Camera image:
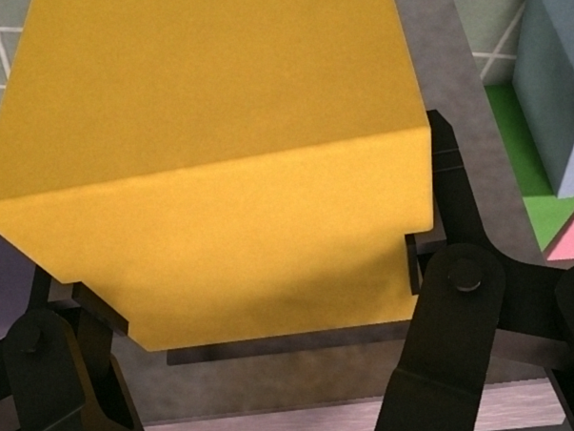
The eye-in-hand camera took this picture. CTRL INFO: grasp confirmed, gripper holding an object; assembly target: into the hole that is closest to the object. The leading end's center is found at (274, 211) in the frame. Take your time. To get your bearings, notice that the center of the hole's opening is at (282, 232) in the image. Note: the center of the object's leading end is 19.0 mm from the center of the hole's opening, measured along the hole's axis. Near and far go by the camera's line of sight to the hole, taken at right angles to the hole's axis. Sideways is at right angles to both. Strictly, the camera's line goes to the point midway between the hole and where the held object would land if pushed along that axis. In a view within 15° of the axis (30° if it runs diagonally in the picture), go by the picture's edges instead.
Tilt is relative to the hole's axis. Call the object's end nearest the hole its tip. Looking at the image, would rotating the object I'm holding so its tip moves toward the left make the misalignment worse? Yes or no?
Yes

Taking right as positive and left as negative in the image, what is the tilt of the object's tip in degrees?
-3°

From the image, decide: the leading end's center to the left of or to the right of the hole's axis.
Right

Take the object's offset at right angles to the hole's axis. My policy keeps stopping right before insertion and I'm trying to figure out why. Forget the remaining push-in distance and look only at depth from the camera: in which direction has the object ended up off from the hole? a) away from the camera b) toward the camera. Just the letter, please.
b

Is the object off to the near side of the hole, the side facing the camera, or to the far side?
near

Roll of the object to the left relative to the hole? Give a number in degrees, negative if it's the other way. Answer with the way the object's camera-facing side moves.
-1

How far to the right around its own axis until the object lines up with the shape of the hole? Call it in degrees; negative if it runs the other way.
-1
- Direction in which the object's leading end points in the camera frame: [0.26, 0.56, 0.79]
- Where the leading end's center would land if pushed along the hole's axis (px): (292, 242)
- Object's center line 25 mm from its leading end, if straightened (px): (246, 161)
